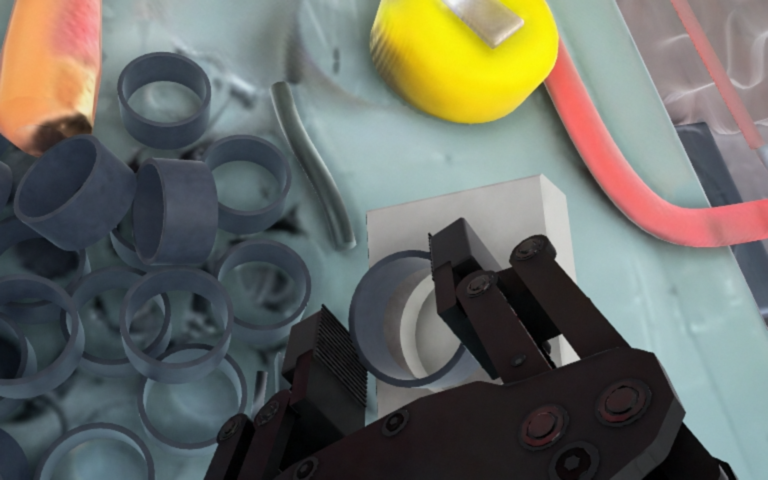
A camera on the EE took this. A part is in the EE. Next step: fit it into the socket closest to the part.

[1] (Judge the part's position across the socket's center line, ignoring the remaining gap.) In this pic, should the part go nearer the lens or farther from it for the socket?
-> Nearer

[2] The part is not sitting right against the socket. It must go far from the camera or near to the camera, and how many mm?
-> Near to the camera, by 3.1 mm.

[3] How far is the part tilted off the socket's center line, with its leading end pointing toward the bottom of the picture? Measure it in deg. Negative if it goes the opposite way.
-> 0

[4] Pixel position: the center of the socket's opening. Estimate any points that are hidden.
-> [460, 330]

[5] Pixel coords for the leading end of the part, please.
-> [434, 323]

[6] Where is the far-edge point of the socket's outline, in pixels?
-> [401, 317]

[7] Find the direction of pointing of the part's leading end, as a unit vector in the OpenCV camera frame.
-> [0.45, 0.18, 0.87]

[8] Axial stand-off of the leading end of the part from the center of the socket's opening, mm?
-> 8.6 mm

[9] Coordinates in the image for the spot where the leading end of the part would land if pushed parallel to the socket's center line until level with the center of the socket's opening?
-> [448, 326]

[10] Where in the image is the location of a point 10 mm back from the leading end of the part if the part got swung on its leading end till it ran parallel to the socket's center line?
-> [415, 319]

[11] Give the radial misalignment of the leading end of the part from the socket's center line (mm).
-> 3.1 mm
